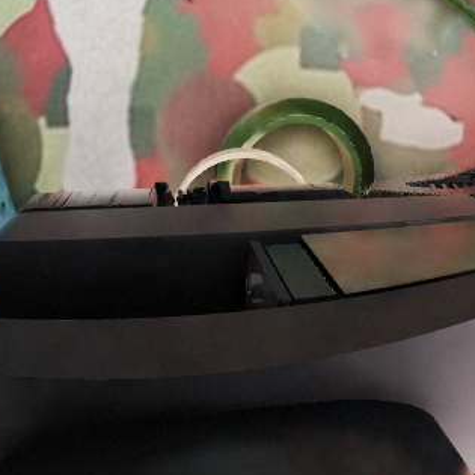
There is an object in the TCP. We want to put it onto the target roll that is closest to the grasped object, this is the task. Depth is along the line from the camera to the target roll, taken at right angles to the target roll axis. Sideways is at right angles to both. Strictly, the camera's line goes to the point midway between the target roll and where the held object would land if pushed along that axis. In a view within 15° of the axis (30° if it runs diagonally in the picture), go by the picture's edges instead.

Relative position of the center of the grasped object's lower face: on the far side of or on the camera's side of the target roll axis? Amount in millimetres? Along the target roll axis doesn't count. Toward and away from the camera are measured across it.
Far side, 0.7 mm
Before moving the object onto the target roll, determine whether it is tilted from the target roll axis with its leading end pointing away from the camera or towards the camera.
Away
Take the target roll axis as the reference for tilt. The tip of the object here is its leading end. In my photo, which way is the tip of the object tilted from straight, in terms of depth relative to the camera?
Away from the camera
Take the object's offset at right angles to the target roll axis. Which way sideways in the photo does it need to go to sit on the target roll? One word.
right
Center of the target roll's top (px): (299, 182)
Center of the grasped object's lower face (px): (242, 218)
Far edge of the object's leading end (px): (269, 275)
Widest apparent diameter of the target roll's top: 165 px
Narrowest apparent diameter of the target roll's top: 157 px
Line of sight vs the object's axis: 16°
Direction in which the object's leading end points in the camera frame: [0.02, -0.25, 0.97]
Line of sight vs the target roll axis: 19°
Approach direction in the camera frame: [0.01, -0.32, 0.95]
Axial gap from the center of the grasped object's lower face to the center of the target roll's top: 9.0 mm
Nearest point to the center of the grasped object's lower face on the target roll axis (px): (304, 188)
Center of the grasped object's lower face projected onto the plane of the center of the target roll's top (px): (241, 209)
